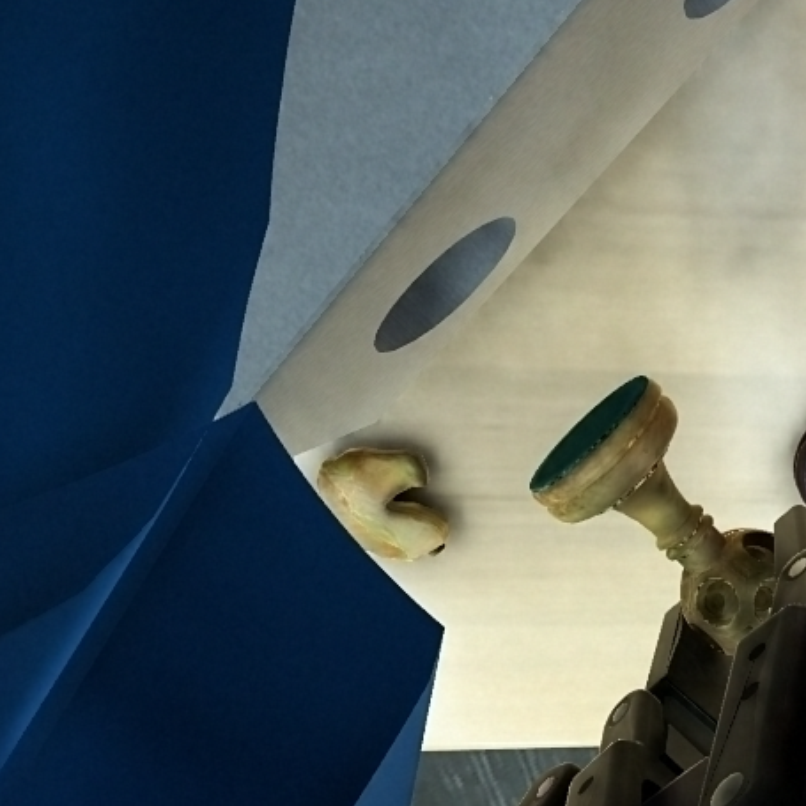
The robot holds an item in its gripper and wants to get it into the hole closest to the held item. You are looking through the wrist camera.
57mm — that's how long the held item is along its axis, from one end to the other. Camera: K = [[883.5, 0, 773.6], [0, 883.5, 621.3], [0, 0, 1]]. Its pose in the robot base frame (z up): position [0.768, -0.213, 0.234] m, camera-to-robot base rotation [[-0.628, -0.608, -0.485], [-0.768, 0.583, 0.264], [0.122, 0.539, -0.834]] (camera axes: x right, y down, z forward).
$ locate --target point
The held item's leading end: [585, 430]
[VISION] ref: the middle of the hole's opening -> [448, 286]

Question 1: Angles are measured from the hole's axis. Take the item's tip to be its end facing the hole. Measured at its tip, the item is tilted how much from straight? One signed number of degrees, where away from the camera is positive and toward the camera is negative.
-11°

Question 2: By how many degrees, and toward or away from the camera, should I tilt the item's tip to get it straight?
11 degrees, away from the camera.

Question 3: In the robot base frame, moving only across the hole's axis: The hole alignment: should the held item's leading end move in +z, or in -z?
-z

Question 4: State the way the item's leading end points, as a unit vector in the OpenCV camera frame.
[-0.63, -0.65, -0.43]

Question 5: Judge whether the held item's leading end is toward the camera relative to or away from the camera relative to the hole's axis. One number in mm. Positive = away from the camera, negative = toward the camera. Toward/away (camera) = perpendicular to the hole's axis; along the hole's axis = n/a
-3

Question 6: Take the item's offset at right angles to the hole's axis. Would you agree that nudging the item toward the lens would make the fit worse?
Yes

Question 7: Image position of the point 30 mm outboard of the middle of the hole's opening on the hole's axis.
[570, 414]

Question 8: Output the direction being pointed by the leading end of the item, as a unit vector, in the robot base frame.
[1.00, -0.01, -0.07]

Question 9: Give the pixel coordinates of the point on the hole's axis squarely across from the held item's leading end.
[586, 431]

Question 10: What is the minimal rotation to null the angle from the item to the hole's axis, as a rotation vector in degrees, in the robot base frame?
[0, 10, 3]

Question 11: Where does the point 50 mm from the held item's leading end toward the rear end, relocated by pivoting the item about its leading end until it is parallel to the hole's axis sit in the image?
[767, 621]

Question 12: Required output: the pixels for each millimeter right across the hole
5.6

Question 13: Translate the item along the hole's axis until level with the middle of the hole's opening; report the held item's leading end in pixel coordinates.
[444, 283]

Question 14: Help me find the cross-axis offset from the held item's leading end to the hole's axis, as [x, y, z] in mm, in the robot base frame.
[-0.7, 0.8, -2.7]

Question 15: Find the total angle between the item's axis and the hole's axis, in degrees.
11 degrees
